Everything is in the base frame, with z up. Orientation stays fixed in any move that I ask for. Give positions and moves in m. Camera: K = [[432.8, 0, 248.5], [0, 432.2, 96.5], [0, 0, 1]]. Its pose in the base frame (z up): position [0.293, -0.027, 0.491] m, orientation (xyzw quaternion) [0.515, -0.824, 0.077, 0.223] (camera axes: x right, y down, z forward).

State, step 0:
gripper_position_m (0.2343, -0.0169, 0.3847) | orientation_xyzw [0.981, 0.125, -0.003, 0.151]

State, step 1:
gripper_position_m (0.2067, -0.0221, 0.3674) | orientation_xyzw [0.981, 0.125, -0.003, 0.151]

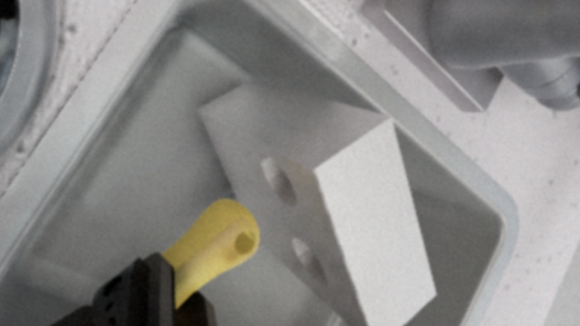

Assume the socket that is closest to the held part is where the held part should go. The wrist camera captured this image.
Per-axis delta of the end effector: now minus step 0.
(-0.0276, -0.0052, -0.0173)
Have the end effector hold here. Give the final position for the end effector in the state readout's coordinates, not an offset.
(0.2067, -0.0221, 0.3674)
